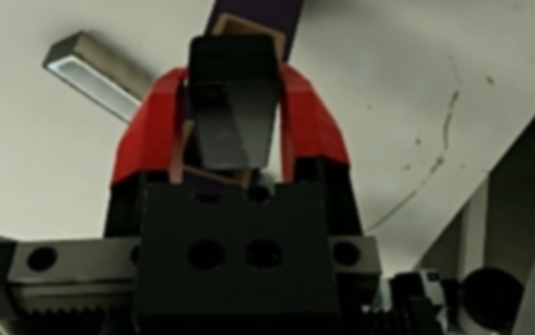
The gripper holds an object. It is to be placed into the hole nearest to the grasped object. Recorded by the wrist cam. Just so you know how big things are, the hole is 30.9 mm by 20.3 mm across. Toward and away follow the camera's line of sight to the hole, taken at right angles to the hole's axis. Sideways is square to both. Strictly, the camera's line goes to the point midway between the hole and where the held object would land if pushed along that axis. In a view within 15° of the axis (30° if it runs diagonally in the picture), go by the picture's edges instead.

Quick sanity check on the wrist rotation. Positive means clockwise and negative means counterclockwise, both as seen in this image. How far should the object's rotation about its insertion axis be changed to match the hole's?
17°

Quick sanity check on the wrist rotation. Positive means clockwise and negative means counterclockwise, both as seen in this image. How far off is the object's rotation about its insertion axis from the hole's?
-17°

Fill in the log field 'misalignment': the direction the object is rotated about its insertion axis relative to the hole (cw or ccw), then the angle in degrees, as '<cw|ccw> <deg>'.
ccw 17

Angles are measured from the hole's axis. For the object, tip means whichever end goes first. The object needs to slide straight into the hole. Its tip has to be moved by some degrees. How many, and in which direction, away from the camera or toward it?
9 degrees, toward the camera.

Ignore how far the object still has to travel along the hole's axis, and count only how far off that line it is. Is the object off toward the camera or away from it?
toward

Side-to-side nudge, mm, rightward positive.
-7.6 mm

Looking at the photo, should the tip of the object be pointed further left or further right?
It should be pointed further left.

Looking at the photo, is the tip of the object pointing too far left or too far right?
It's pointing too far right.

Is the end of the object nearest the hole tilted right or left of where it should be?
right
